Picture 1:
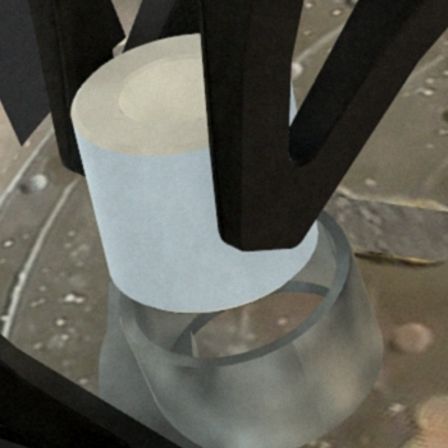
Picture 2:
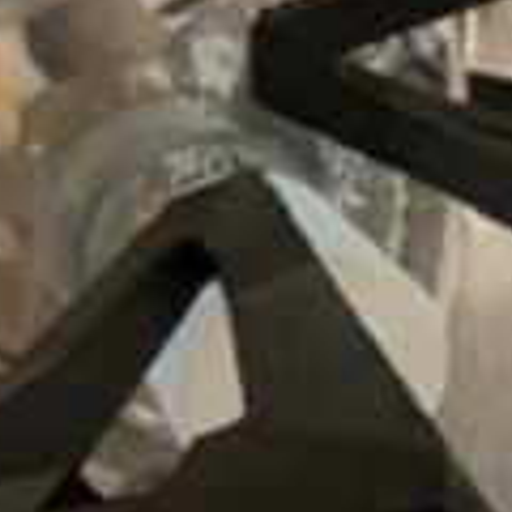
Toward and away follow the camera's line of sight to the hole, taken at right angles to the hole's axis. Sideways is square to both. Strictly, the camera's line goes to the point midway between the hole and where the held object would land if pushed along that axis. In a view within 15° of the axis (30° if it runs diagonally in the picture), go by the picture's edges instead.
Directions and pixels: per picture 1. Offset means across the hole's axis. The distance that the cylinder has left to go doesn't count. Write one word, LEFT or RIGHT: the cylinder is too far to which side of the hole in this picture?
LEFT

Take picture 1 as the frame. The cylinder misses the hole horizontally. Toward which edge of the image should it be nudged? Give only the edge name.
right

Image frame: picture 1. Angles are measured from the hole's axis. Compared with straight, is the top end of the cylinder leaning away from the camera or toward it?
Away

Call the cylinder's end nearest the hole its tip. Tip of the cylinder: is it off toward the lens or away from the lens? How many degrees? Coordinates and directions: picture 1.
Toward the lens, 6°

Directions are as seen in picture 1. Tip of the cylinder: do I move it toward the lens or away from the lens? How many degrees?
Away from the lens, 6°

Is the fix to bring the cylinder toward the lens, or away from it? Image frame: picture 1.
Toward the lens, 2 mm.

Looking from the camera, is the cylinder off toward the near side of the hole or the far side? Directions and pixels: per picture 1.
Far side

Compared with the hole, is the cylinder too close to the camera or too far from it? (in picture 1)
Too far

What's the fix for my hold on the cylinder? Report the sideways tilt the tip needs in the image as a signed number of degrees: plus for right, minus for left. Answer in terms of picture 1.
8°
